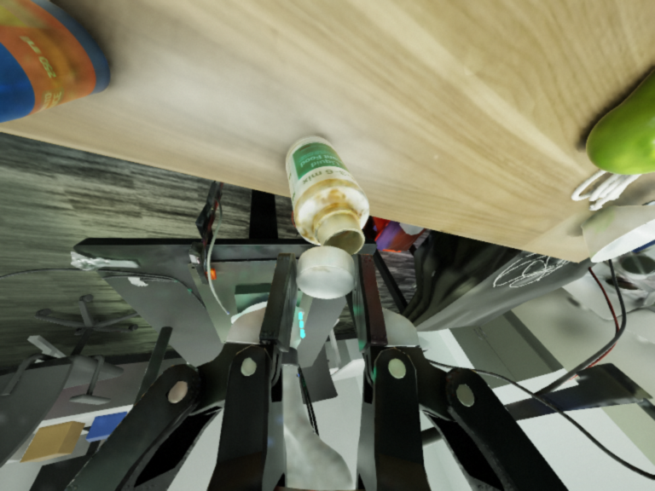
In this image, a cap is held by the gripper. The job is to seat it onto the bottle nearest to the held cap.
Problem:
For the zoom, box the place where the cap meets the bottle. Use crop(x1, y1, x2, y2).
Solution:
crop(230, 190, 370, 330)
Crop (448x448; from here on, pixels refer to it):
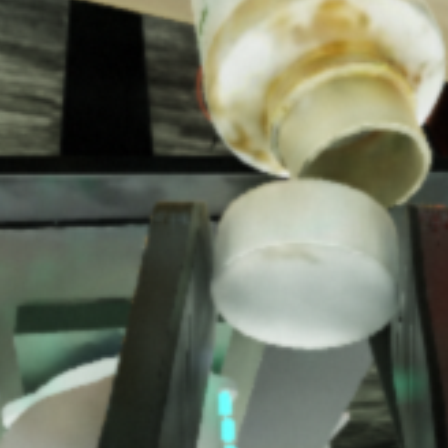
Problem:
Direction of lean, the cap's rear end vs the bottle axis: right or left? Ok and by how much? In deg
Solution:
left, 14.2°
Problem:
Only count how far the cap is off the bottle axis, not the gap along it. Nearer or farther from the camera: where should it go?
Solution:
nearer
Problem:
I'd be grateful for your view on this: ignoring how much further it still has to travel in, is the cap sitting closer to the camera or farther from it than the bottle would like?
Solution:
farther
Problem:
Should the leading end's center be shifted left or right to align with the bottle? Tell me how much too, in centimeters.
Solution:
right, 1.12 cm
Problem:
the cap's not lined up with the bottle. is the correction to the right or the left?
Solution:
to the right
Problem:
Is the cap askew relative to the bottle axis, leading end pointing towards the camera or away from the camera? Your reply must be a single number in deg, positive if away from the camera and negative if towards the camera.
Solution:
4.8
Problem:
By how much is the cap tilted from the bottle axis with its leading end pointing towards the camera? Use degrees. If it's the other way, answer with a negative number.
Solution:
-4.8
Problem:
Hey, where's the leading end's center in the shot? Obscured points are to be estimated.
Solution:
(307, 239)
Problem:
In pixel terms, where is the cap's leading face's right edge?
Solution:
(396, 226)
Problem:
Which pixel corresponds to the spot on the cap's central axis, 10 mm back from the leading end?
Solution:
(305, 295)
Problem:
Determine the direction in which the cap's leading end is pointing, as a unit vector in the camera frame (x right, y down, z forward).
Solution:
[0.03, -0.71, 0.70]
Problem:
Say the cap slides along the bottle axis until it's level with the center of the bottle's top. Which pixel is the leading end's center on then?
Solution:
(301, 217)
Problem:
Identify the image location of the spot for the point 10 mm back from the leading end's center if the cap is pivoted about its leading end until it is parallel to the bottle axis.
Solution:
(323, 294)
